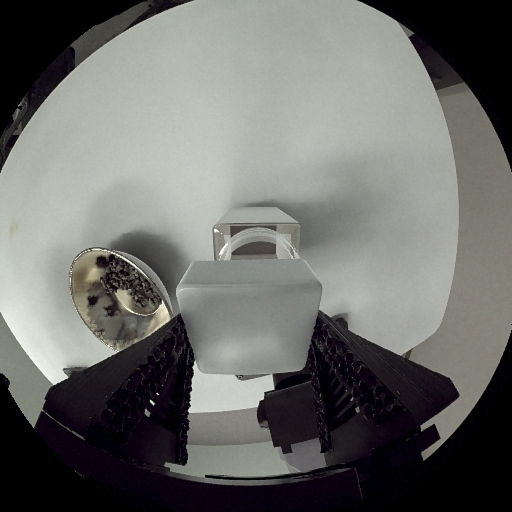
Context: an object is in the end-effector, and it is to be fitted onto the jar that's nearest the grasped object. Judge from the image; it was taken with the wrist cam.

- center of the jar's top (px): (260, 279)
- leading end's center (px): (249, 308)
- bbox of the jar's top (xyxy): [215, 235, 303, 315]
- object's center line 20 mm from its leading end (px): (250, 334)
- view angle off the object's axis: 37°
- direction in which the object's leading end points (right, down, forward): [-0.05, -0.37, 0.93]
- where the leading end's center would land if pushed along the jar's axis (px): (249, 297)
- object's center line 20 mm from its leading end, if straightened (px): (250, 333)
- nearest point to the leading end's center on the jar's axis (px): (261, 290)
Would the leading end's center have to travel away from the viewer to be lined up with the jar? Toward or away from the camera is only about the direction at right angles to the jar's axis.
no
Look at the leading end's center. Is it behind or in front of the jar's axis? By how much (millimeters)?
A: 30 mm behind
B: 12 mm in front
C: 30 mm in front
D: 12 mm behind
D
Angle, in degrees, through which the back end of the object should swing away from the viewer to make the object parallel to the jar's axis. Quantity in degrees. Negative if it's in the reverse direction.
-2
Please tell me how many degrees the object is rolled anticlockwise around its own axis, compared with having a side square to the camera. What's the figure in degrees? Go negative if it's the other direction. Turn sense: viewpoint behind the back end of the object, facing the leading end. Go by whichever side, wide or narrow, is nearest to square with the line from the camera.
0
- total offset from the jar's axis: 14 mm
